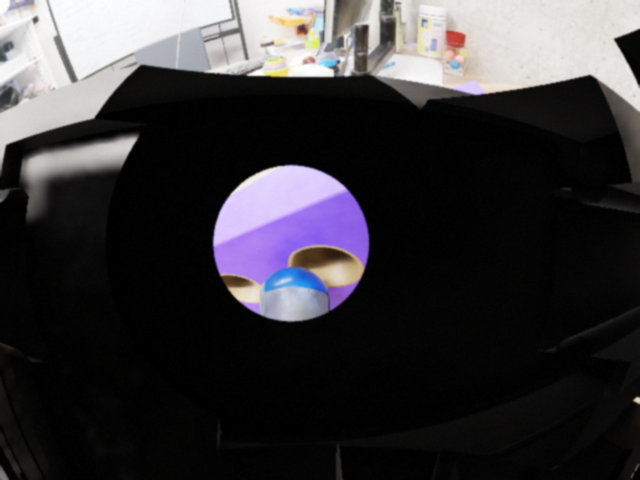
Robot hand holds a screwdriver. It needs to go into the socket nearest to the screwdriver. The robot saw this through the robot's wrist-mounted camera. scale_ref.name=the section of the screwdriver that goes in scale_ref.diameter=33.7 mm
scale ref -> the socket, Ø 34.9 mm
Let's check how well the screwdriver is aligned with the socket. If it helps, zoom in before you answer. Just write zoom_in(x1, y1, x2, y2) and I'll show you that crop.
zoom_in(200, 160, 440, 400)
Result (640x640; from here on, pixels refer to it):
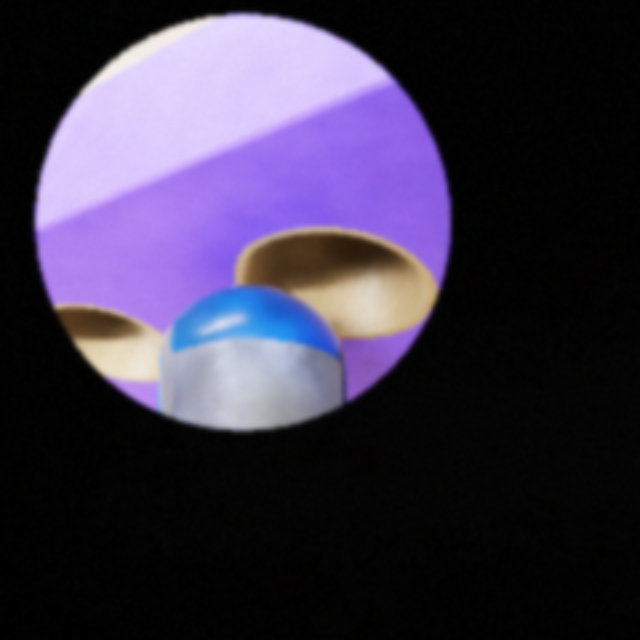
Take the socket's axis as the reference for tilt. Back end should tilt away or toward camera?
toward
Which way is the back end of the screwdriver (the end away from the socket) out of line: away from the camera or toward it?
Away from the camera
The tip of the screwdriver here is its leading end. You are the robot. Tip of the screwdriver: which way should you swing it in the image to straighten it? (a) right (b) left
a
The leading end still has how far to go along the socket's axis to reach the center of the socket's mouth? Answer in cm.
0.30 cm
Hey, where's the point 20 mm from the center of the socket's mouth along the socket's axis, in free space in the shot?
[321, 385]
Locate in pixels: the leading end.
[250, 300]
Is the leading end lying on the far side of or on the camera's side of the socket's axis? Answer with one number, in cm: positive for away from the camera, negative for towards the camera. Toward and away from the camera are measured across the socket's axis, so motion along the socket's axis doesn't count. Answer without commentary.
+0.44
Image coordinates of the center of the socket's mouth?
[334, 289]
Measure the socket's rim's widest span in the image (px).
187
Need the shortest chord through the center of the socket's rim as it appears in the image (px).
101
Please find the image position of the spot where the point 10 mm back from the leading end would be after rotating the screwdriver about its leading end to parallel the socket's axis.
[240, 346]
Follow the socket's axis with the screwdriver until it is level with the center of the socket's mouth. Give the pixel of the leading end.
[253, 287]
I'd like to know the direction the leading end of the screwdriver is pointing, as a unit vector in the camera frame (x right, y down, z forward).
[-0.05, -0.82, 0.57]
